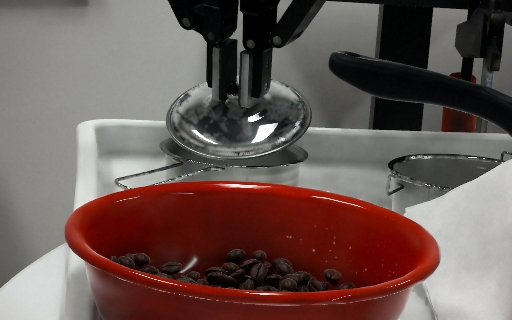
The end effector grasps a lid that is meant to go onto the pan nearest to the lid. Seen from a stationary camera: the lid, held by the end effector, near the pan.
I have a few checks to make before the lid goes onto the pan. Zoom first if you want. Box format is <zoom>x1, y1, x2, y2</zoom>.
<zoom>60, 0, 370, 310</zoom>
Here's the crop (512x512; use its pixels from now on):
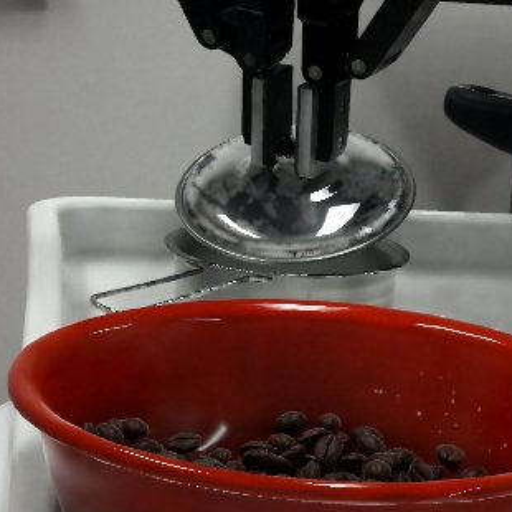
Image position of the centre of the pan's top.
(286, 246)
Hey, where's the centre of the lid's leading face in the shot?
(295, 194)
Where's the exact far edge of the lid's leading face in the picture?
(294, 129)
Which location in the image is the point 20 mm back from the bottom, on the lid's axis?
(292, 152)
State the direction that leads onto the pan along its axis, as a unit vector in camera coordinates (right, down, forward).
[-0.07, 0.97, 0.23]
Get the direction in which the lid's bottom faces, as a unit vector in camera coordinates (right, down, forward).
[0.05, 0.80, 0.60]
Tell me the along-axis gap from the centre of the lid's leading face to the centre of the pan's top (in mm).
21.8 mm
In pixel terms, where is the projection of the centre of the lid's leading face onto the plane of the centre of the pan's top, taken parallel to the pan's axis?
(291, 248)
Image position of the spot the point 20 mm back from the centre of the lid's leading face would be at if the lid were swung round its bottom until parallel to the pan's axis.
(298, 145)
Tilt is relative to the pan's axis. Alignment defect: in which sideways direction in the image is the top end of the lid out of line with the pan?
Left
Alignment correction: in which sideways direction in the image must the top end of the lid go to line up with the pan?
Right
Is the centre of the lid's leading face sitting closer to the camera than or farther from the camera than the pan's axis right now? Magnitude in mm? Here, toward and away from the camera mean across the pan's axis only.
Can't tell exactly from this view: probably between 7.0 mm closer and 6.0 mm farther. A closer look or another angle would help.
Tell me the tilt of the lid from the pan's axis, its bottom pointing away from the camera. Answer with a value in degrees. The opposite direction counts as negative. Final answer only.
+24
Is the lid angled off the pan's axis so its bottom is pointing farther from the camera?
Yes
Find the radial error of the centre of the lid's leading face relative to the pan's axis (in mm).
4.8 mm
